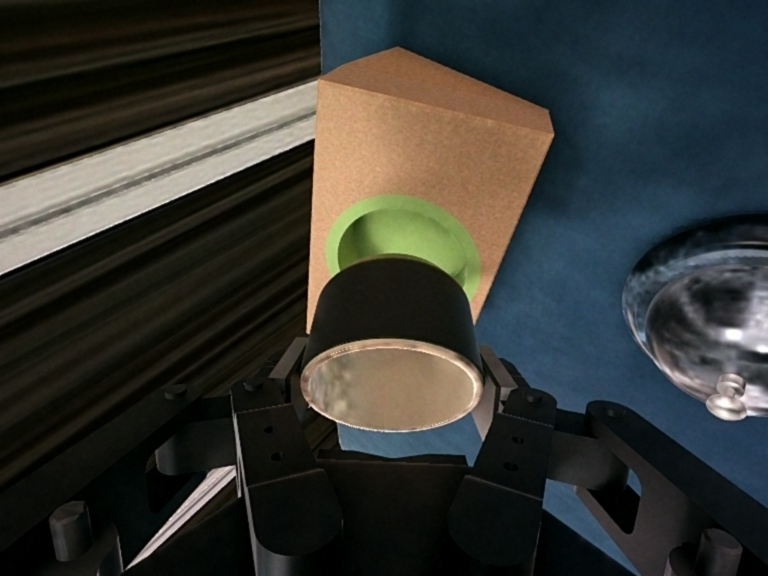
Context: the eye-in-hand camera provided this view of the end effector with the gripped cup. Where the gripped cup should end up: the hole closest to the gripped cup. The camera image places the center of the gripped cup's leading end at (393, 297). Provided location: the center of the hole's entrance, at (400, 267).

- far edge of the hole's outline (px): (383, 312)
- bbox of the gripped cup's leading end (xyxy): [331, 250, 456, 333]
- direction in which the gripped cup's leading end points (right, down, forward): [0.03, -0.74, 0.67]
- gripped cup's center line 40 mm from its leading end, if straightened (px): (365, 375)
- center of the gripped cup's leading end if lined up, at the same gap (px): (383, 312)
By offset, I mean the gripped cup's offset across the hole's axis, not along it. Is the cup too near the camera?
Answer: Yes
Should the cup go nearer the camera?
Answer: No
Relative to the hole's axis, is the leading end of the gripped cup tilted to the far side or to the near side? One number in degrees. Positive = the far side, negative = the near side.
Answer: -7
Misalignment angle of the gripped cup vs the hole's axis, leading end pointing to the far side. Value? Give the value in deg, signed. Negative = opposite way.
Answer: -7
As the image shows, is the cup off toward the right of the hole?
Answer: Yes
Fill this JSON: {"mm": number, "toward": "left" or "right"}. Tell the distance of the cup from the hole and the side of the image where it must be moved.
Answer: {"mm": 1.6, "toward": "left"}
